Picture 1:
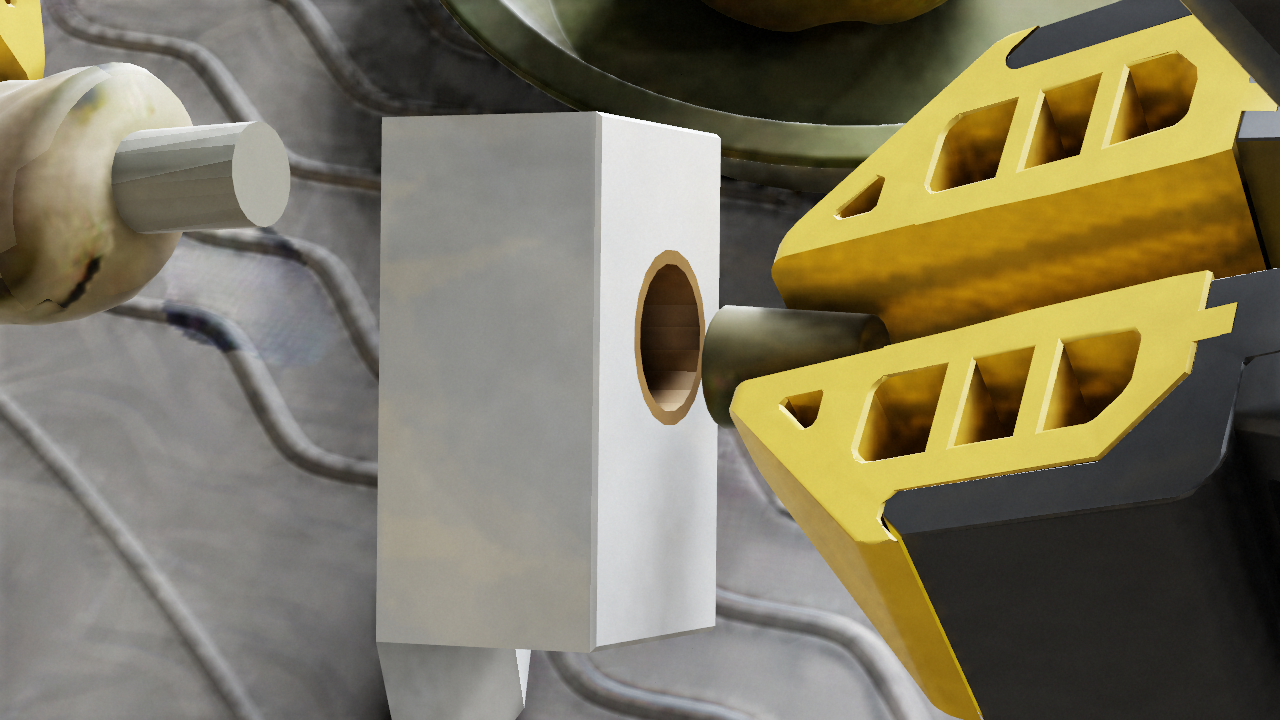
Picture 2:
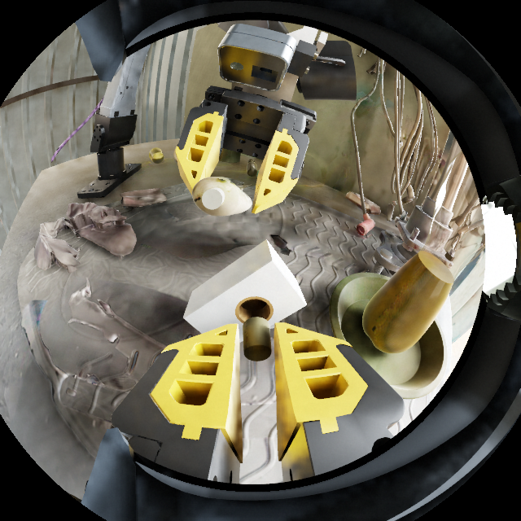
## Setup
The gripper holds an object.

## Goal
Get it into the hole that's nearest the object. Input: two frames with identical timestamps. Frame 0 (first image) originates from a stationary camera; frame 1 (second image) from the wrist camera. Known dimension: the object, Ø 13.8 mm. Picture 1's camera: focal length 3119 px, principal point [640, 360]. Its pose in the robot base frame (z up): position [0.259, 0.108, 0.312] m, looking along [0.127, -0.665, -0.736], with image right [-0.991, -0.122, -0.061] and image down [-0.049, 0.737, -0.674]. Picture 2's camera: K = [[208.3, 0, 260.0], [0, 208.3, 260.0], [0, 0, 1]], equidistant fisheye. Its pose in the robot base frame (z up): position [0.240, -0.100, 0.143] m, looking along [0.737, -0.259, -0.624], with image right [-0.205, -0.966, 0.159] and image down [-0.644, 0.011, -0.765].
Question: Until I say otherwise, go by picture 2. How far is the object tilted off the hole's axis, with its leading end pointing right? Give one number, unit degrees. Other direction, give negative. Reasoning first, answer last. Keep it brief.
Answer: Leading end at [256, 326]
10 mm back along its center line: [256, 340]
If it were straight, that would be at [257, 340]
The difference has a component of 0.3 px left
At about 2.13 px/mm, that's 0.3 / 2.13 = 0.1 mm
Its rear end leans asin(0.1 / 10) = 1° that way, so its leading end points right
So: 1

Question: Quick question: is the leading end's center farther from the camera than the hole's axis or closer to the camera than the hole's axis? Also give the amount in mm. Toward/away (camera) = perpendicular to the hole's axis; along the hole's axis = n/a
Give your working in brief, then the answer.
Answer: Picture 2: leading end at [256, 326], hole at [254, 311]
Picture 1: leading end at [724, 366], hole at [670, 337]
Let g be the gap along the axis, d the offset away from picture 2's camera, and s the offset to the right in picture 2
s ≈ 0.3 mm
In picture 2 it looks 7.6 mm out along the axis: 0.64 g + 0.77 d = 7.6
In picture 1 it looks 6.0 mm out along the axis: 0.91 g + 0.34 d + 0.22 s = 6.0
Solving: g = 4.1 mm, d = 6.5 mm
So: farther, 6.5 mm

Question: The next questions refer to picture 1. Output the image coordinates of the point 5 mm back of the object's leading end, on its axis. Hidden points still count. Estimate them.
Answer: [765, 367]

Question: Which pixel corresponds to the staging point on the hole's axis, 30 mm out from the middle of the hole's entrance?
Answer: [927, 339]

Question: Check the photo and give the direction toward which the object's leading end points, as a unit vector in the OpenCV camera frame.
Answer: [-0.91, -0.02, 0.42]

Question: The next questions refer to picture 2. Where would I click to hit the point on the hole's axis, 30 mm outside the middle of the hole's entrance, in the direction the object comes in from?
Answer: [257, 359]

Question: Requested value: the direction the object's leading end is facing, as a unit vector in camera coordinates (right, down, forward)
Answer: [-0.05, -0.43, 0.90]

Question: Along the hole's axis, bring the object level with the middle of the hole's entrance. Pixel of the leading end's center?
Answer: [255, 321]

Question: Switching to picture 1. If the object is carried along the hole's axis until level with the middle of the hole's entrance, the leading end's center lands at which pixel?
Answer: [690, 366]

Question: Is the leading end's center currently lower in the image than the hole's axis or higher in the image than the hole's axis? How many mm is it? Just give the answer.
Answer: lower, 3.2 mm

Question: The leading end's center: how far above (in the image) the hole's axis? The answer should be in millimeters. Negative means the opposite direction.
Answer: -3.2
